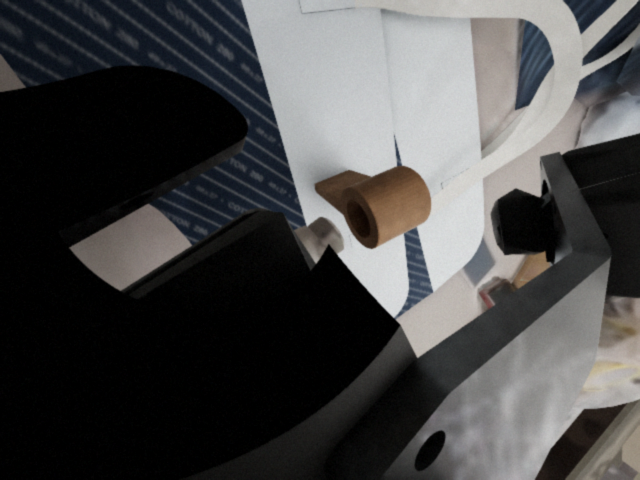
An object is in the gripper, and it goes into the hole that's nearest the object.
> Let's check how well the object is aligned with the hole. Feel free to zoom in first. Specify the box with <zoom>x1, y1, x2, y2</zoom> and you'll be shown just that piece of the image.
<zoom>280, 140, 450, 310</zoom>
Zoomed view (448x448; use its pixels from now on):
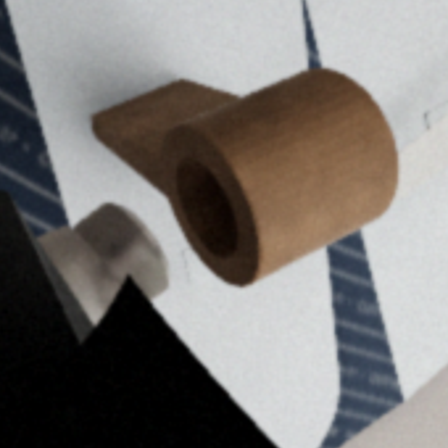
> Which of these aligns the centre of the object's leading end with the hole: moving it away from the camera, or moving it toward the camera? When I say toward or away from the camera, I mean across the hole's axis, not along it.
away
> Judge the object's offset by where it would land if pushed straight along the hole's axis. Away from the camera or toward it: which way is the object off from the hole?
toward
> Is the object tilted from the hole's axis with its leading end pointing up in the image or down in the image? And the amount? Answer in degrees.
up, 10°
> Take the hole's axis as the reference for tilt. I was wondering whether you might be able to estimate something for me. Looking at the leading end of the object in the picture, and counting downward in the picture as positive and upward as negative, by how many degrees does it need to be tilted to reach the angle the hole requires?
+10°
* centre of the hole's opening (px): (204, 209)
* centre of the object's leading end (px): (142, 242)
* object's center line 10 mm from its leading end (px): (104, 268)
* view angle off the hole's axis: 66°
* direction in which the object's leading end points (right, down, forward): [0.80, -0.57, 0.22]
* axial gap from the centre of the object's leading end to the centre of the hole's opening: 2.41 cm
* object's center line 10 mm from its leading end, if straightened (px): (100, 261)
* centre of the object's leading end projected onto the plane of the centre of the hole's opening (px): (236, 197)
